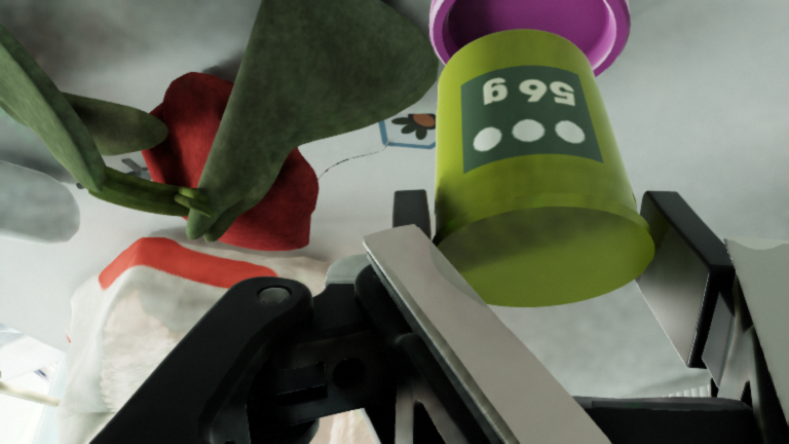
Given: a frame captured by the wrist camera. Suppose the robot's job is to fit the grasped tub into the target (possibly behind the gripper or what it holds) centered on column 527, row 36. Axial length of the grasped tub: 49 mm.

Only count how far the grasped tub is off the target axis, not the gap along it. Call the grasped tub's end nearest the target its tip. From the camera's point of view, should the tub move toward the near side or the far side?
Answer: Toward the far side.
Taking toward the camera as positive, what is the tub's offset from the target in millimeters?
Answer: 1.2 mm
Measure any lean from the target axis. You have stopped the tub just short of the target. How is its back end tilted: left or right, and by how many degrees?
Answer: Right, 6°
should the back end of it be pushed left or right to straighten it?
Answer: left
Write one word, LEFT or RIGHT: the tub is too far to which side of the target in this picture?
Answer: LEFT
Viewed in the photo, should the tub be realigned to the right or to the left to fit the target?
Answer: Right
